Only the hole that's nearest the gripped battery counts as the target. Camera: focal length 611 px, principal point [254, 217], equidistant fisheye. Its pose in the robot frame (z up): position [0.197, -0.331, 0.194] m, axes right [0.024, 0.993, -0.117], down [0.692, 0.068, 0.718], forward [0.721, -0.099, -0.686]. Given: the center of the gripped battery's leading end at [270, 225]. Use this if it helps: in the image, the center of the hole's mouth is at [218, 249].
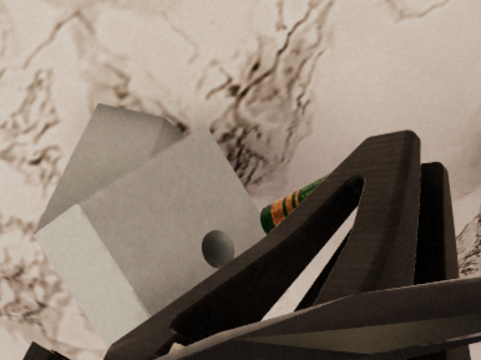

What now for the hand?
Tilt the gripped battery's tail end 5 deg down in the image and 11 deg towards the camera, pivoting on its leading end. Shift the gripped battery 1.6 mm down in the image and 2.1 mm away from the camera. Then guide it straight in.

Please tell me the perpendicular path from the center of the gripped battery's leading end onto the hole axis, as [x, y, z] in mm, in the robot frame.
[1.7, 2.0, -0.4]

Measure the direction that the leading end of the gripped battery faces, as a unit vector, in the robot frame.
[0.68, -0.73, -0.10]

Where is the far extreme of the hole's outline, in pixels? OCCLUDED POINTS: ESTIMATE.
[233, 244]

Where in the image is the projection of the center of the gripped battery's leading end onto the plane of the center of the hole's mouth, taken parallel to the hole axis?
[211, 246]
